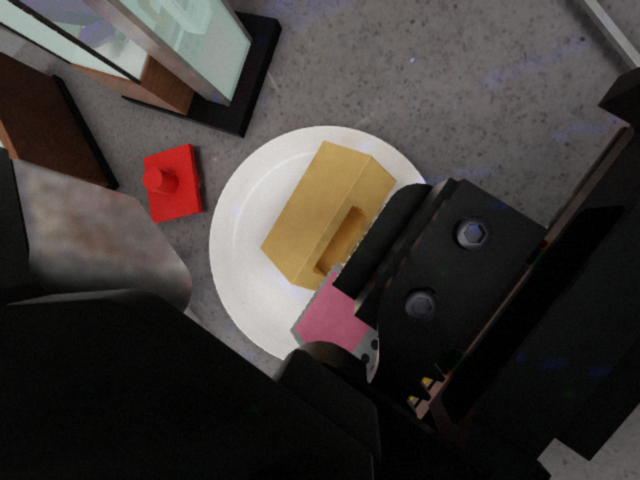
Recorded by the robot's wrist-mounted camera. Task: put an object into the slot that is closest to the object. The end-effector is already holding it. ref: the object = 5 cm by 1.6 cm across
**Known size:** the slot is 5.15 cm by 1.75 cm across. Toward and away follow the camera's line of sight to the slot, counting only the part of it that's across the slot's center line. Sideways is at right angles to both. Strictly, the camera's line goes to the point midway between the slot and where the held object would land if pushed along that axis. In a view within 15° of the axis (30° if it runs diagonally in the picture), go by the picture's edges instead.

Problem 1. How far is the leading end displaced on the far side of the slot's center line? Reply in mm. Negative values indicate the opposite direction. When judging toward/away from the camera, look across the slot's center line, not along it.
-5
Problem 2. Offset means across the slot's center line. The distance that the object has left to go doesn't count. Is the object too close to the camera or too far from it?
Too close
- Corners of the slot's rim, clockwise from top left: (353,203), (368,214), (328,277), (311,271)
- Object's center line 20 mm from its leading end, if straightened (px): (339,319)
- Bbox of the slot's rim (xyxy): [311, 203, 368, 277]
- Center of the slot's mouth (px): (340,242)
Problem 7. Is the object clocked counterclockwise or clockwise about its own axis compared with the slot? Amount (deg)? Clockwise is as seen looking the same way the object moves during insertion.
1° clockwise
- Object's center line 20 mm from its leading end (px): (339,320)
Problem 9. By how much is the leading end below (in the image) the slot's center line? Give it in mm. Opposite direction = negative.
34
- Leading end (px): (319,298)
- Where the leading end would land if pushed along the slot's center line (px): (301,278)
